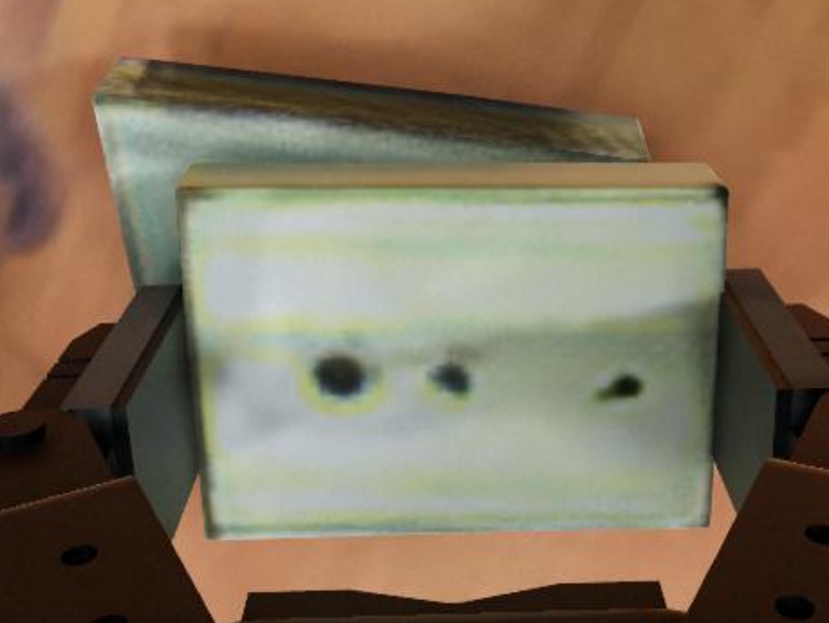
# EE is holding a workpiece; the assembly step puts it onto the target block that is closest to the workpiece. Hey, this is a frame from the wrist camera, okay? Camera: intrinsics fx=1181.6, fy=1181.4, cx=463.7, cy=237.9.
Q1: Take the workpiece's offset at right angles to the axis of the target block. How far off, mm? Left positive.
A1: -7.9 mm

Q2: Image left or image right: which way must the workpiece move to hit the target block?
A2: Image left

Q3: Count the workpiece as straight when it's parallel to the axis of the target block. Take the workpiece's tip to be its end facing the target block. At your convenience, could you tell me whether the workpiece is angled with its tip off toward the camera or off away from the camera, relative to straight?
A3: Away

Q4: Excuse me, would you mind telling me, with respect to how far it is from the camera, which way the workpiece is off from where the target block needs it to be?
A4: Too far from the camera

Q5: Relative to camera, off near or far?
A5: Far
